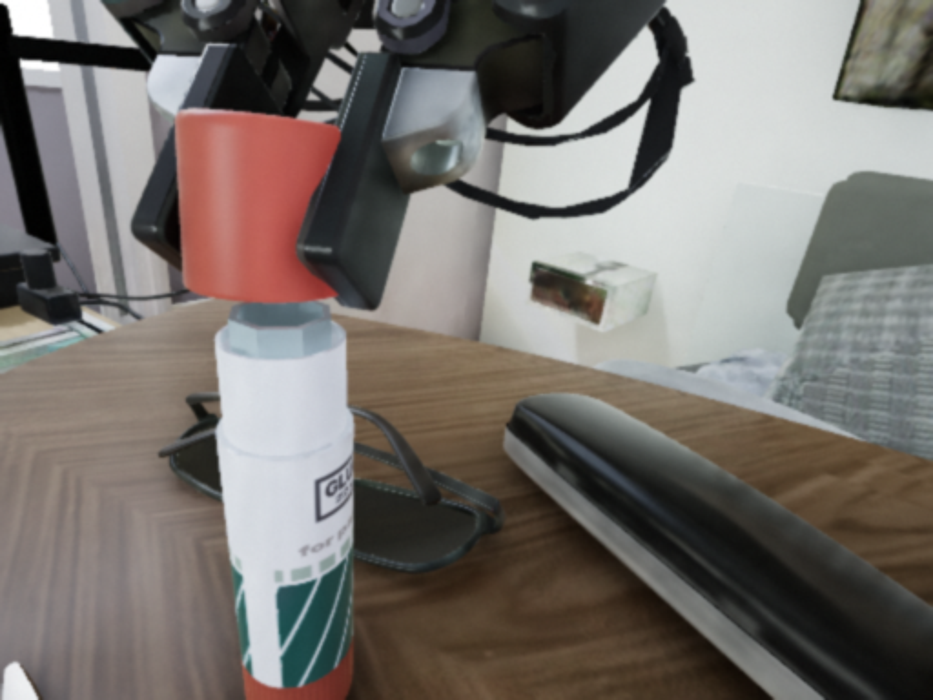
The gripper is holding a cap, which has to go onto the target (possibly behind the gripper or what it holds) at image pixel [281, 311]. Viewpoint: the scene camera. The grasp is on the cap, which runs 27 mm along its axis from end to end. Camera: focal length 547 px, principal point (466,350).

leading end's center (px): (269,285)
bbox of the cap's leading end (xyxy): [183, 270, 347, 303]
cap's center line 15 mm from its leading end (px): (268,195)
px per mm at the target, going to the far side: 1.9
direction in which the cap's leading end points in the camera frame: [-0.09, 0.95, 0.30]
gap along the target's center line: 6.5 mm
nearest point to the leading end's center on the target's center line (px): (279,277)
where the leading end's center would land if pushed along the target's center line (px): (271,320)
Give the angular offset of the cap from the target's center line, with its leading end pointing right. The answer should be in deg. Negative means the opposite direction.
-2
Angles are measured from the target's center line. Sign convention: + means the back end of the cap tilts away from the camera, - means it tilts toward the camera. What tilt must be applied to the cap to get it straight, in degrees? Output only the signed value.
-5
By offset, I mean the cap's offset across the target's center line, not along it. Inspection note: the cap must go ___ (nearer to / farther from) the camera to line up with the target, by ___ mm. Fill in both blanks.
Farther from, 4.3 mm
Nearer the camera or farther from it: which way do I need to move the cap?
Farther from it.
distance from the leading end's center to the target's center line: 4.6 mm
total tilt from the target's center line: 6°
